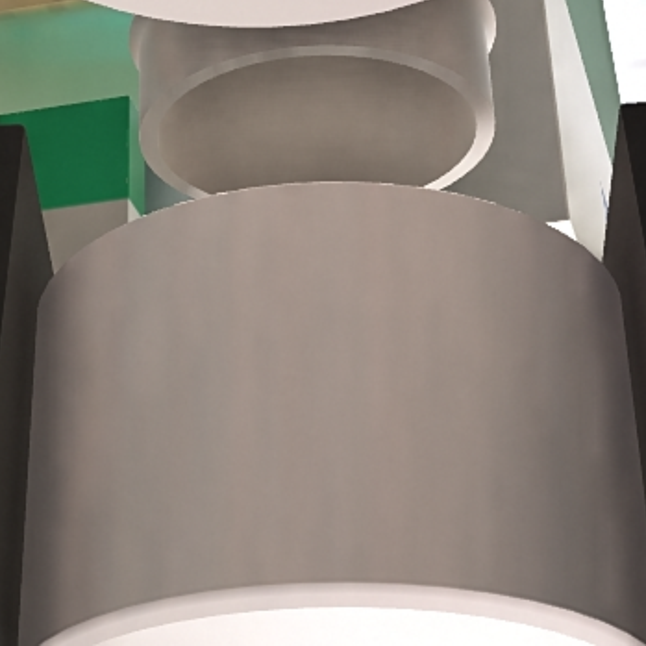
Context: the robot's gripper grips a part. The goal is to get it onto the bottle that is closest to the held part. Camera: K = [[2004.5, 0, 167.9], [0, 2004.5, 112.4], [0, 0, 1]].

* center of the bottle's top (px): (316, 138)
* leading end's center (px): (326, 329)
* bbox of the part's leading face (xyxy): [37, 178, 621, 447]
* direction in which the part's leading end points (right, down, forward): [0.02, -0.84, 0.55]
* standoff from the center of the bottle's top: 15.3 mm
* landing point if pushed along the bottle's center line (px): (317, 136)
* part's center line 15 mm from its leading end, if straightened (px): (336, 539)

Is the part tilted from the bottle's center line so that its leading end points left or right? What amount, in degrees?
right, 1 deg

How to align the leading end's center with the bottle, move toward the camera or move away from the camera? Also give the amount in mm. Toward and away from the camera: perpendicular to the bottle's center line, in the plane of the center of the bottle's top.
away, 0.2 mm

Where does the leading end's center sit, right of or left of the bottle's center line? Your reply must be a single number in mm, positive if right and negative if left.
0.1

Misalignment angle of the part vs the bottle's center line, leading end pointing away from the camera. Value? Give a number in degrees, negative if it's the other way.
4
